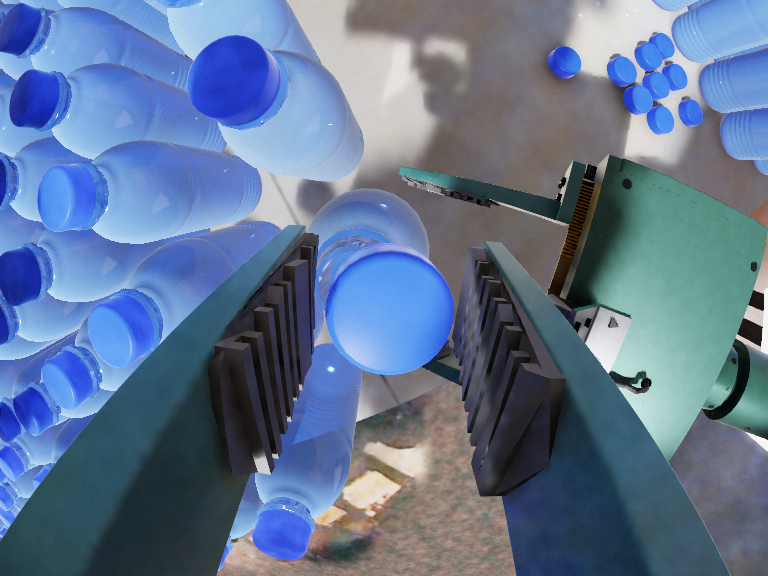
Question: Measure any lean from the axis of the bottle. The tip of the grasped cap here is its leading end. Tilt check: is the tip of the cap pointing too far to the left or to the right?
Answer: left
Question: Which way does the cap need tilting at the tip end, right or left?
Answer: Right
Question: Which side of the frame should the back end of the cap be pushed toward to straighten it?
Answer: Left
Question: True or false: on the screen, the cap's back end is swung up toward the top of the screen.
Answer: True
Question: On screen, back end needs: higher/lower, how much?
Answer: Lower, 3°
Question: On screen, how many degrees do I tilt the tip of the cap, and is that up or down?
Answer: 3°, up
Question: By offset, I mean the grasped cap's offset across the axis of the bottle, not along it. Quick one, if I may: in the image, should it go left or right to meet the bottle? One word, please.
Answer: left
